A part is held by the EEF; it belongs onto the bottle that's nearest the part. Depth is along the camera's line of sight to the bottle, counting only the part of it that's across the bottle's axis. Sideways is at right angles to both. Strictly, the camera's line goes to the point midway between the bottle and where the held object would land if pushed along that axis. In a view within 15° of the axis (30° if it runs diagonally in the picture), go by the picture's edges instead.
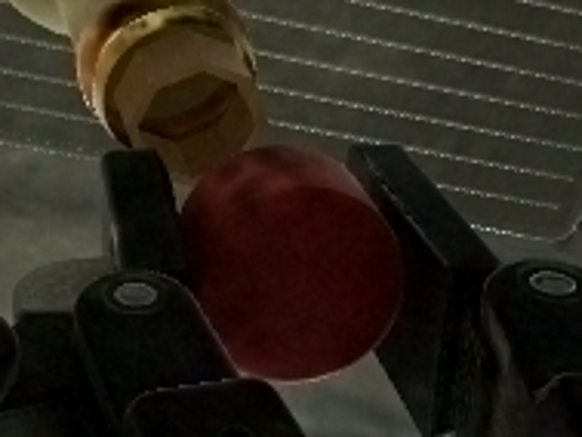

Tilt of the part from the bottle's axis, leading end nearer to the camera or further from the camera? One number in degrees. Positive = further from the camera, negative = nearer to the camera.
10
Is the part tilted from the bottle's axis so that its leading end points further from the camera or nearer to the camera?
Further
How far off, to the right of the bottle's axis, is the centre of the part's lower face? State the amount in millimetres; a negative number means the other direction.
2.4
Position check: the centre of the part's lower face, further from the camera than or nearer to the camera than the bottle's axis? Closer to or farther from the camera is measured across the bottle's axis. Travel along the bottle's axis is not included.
Further
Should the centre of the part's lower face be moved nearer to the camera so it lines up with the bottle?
Yes
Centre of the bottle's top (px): (196, 126)
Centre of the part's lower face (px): (272, 238)
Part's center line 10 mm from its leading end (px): (293, 275)
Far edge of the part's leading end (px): (311, 318)
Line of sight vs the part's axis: 28 deg
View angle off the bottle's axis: 32 deg
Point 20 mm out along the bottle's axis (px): (233, 204)
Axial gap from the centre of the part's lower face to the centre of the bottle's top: 24.1 mm
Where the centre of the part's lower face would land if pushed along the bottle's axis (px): (223, 141)
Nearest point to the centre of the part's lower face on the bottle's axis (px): (242, 223)
